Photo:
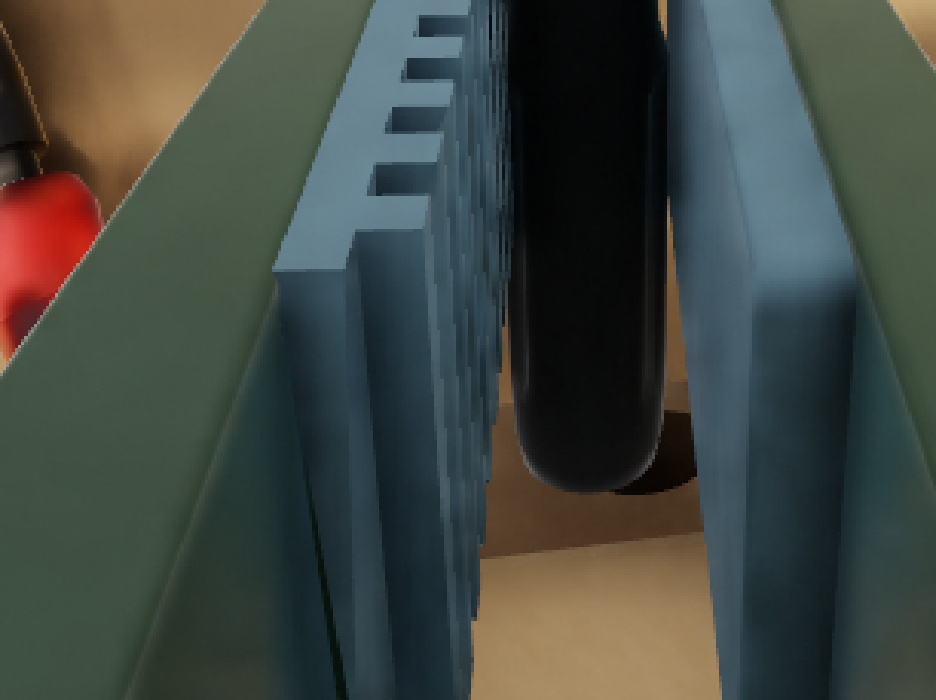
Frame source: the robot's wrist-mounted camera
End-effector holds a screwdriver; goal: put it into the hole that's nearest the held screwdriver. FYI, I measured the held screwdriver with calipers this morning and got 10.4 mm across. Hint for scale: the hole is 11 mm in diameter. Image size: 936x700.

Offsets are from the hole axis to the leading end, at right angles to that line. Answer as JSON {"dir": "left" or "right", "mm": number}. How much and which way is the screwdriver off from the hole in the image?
{"dir": "left", "mm": 4.4}

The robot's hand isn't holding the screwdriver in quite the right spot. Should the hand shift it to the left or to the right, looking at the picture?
It should shift it to the right.

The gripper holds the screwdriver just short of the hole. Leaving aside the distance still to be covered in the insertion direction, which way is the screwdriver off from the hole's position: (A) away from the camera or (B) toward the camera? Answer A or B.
B

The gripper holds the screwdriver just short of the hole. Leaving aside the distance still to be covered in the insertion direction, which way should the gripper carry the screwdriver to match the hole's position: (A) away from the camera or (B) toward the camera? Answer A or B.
A

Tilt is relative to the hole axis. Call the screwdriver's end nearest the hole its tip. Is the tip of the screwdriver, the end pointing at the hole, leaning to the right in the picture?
No

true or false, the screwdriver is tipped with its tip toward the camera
false

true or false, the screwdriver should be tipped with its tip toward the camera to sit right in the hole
true

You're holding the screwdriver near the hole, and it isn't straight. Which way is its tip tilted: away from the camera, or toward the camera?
away
